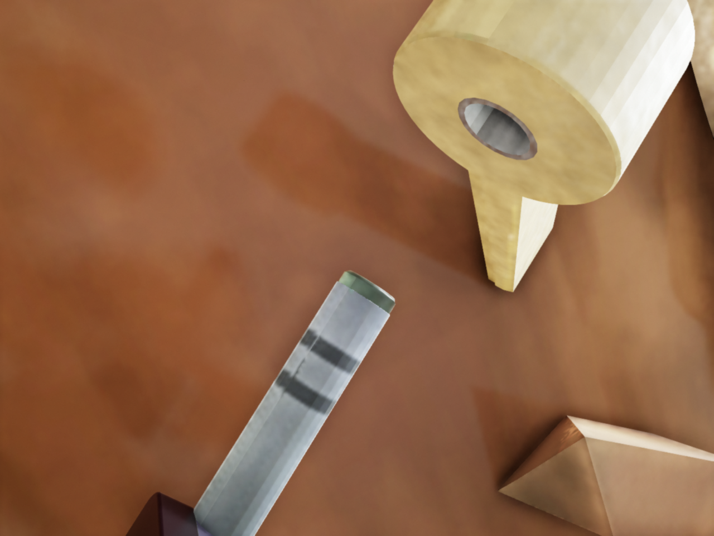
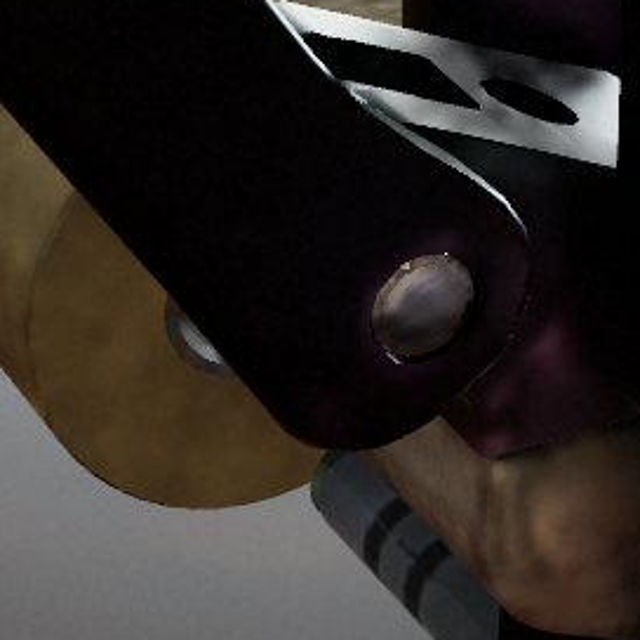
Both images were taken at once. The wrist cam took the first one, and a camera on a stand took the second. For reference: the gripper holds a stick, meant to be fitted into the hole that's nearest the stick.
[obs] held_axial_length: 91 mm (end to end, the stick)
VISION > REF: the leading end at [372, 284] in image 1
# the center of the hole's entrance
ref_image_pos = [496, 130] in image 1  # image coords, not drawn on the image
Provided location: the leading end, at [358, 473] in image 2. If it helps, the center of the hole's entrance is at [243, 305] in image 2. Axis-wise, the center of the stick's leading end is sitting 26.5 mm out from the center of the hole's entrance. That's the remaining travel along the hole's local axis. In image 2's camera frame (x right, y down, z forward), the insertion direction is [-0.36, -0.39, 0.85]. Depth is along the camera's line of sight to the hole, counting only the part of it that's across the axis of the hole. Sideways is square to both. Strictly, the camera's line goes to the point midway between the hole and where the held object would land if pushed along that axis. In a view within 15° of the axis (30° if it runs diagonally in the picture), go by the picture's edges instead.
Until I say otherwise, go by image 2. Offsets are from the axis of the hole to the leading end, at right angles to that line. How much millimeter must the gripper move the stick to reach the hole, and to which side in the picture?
2.2 mm to the right
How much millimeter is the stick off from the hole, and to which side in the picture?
2.2 mm to the left
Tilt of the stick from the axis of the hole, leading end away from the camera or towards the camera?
Towards
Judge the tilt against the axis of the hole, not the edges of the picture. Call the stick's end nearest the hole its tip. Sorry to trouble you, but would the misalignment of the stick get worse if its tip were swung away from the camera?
No
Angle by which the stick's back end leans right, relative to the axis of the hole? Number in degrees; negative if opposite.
0
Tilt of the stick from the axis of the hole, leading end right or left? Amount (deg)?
0 degrees
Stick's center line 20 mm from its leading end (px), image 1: [285, 423]
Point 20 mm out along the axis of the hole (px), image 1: [415, 253]
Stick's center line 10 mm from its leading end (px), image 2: [427, 545]
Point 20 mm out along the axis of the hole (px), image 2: [352, 419]
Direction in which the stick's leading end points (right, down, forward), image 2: [-0.42, -0.43, 0.80]
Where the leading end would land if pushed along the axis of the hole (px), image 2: [214, 317]
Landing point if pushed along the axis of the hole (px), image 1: [482, 119]
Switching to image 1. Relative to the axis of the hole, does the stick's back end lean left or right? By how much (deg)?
2 degrees right
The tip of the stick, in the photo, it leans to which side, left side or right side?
left
